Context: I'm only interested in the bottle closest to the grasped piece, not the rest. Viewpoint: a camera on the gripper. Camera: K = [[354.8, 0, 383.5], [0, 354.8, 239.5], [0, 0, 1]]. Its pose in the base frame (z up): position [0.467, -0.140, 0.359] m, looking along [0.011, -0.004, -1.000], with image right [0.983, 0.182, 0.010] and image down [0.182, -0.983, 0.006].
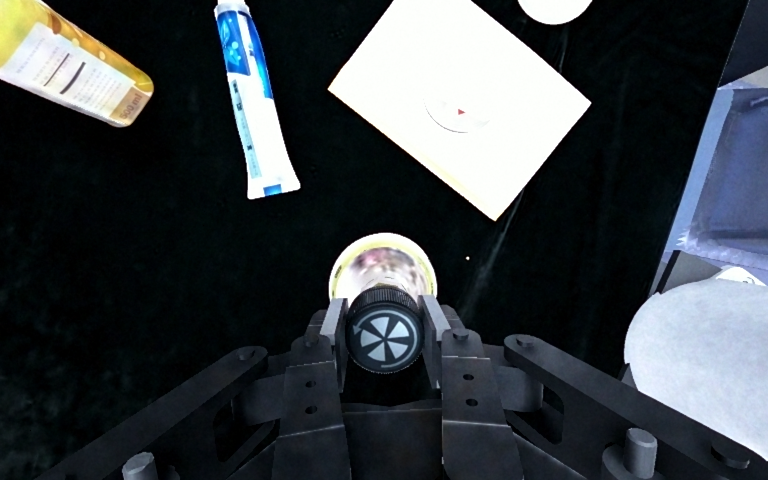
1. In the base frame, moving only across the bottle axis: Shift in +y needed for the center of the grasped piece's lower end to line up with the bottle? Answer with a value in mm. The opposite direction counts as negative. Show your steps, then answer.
Move right ≈ 0.2 mm, along [0.98, 0.18, 0.00]
Move down in the image ≈ -3.3 mm, along [0.18, -0.98, 0.00]
y: 0.2 × 0.18 + -3.3 × -0.98 = 3.3 mm
Answer: +3.3
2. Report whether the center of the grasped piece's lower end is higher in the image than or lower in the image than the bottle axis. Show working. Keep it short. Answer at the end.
Leading end at (383,319), bottle at (384,306)
Gap along the axis ≈ 11.7 mm
Pushed straight on, it lands at (383,313)
Its miss has a component of 7.1 px down in the image
Scale that way ≈ 2.17 px/mm
Offset = 7.1 / 2.17 = 3.3 mm
Answer: lower
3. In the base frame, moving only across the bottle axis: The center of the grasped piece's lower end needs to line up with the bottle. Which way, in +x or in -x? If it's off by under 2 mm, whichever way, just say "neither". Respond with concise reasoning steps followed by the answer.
Move right ≈ 0.2 mm, along [0.98, 0.18, 0.00]
Move down in the image ≈ -3.3 mm, along [0.18, -0.98, 0.00]
x: 0.2 × 0.98 + -3.3 × 0.18 = -0.4 mm
Answer: neither
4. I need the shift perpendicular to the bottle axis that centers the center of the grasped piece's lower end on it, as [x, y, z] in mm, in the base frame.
[-0.4, 3.2, 0.0]
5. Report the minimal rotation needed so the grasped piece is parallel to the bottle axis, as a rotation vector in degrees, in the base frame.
[-14, -3, 0]
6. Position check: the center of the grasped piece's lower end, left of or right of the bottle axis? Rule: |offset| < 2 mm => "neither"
neither
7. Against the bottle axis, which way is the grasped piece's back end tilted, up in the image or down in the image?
down
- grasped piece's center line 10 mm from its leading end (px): (384,331)
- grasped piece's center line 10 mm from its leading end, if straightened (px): (384,325)
